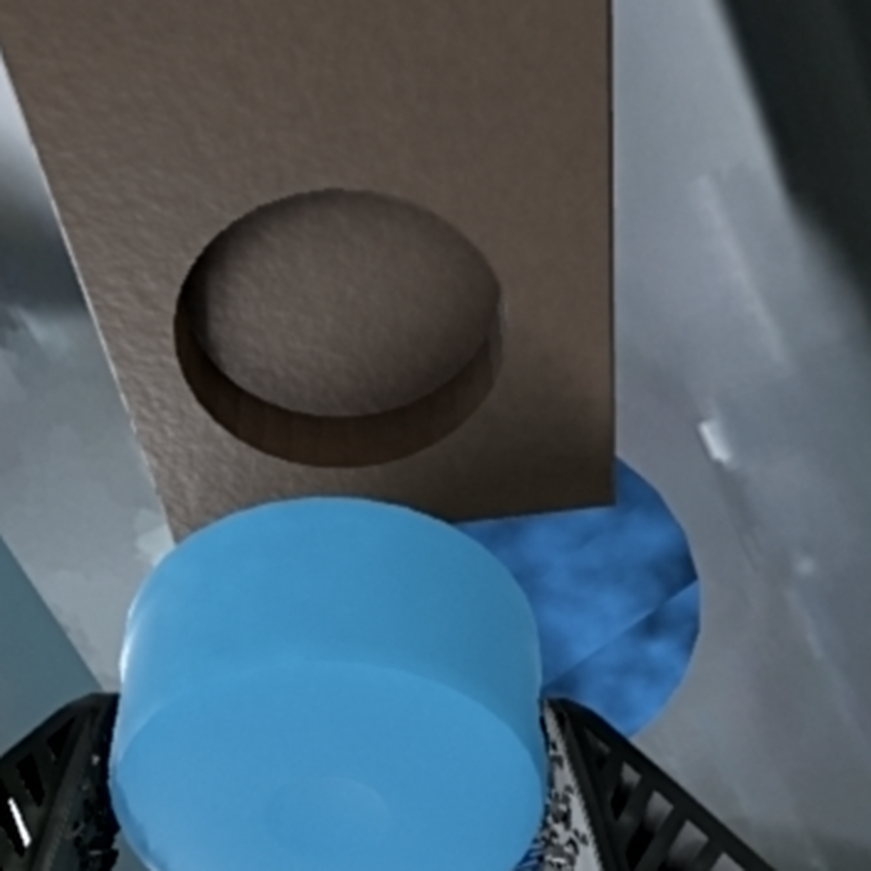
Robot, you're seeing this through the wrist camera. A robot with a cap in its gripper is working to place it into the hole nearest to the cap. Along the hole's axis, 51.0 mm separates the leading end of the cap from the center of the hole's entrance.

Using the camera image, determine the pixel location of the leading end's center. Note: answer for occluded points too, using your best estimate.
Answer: (330, 661)
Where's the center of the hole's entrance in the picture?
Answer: (339, 342)
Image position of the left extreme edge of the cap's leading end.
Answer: (125, 657)
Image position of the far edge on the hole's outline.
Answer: (337, 468)
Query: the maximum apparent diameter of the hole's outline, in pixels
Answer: 334 px
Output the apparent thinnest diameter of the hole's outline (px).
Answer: 278 px
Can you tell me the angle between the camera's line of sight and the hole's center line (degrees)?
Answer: 36 deg
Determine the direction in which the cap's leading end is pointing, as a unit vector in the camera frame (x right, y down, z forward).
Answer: [0.04, -0.70, 0.71]
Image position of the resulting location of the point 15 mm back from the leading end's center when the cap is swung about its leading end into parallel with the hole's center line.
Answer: (327, 815)
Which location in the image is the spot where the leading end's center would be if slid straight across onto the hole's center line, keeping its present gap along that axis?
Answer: (333, 705)
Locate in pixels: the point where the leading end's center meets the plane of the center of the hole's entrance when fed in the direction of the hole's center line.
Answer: (337, 296)
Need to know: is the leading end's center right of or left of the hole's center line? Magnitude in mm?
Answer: left, 0.3 mm
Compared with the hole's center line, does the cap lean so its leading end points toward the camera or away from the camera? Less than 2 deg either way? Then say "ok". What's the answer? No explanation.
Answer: away
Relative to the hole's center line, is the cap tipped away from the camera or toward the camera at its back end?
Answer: toward
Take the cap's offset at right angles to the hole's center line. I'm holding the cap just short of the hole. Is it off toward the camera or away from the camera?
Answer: It's off toward the camera.
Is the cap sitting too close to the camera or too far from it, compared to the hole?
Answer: Too close
